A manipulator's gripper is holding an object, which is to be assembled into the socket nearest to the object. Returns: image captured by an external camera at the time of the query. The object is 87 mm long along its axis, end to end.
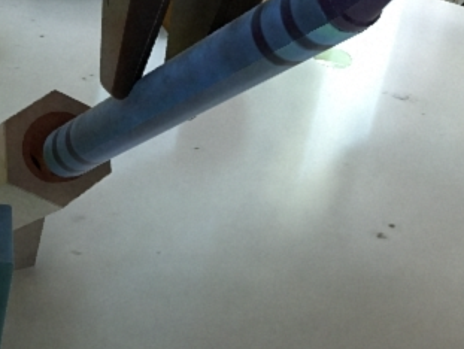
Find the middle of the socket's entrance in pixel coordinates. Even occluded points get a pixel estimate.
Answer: [59, 147]
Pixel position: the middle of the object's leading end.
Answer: [67, 152]
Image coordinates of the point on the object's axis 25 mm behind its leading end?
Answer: [134, 115]
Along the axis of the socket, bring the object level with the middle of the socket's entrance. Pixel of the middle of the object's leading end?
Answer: [61, 155]
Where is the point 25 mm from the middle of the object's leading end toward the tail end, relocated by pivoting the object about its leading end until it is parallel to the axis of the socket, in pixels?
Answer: [113, 124]
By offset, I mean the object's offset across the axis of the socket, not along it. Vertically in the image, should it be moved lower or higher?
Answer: Higher
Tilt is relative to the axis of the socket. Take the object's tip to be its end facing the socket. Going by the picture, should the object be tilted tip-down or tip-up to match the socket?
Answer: tip-up
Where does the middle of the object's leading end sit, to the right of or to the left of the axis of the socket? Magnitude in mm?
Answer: 1 mm right
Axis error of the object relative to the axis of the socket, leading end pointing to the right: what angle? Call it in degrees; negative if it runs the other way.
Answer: -7
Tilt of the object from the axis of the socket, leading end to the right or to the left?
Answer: left
